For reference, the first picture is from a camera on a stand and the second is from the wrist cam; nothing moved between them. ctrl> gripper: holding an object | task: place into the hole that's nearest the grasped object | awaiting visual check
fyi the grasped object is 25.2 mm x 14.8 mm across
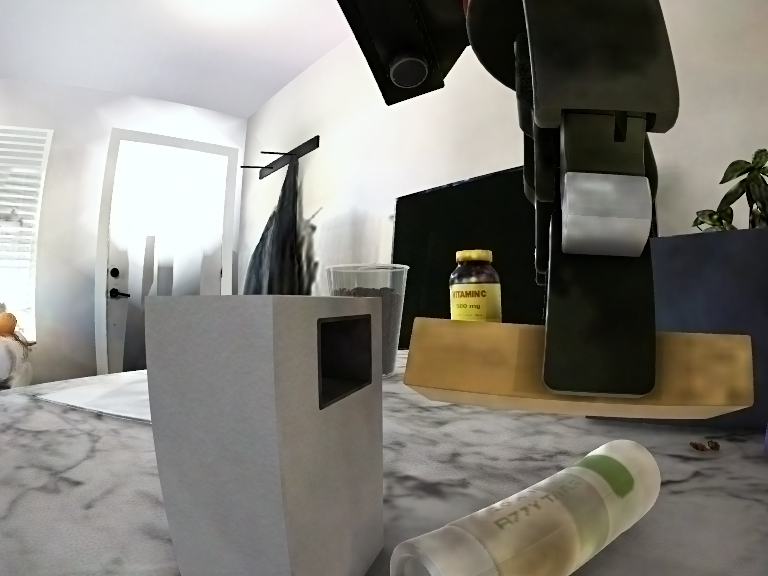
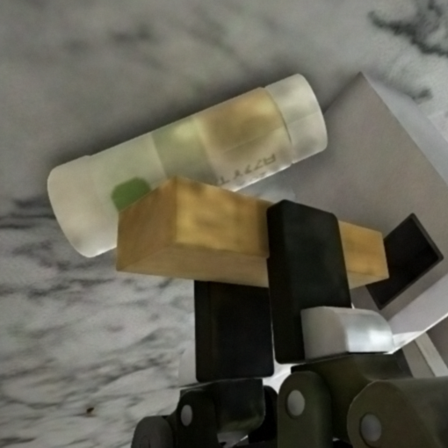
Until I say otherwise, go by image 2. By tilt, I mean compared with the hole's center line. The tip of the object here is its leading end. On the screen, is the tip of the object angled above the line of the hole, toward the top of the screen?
No
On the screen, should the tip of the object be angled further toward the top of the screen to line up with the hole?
Yes
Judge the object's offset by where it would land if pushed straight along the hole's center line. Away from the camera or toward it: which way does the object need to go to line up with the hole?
toward
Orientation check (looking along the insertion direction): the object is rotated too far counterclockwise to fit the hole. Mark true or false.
False
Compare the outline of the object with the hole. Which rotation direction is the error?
Clockwise
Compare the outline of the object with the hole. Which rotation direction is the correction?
Counterclockwise
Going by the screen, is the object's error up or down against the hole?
The error is down on the screen.
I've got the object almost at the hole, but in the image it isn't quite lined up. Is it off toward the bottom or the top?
bottom
